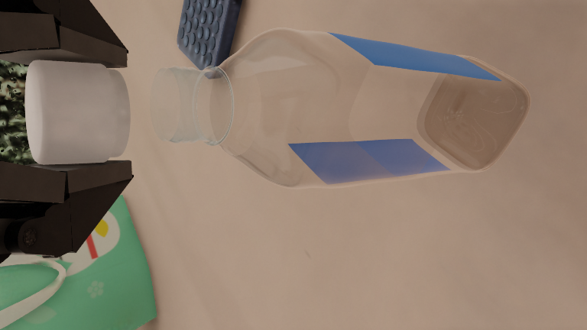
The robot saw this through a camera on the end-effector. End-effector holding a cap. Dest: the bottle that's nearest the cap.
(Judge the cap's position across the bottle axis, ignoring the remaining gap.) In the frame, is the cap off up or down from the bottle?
down
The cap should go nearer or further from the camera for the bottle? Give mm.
Nearer, 6.7 mm.
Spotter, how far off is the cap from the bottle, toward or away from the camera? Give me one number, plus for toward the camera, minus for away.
-6.7 mm
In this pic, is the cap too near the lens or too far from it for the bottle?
Too far
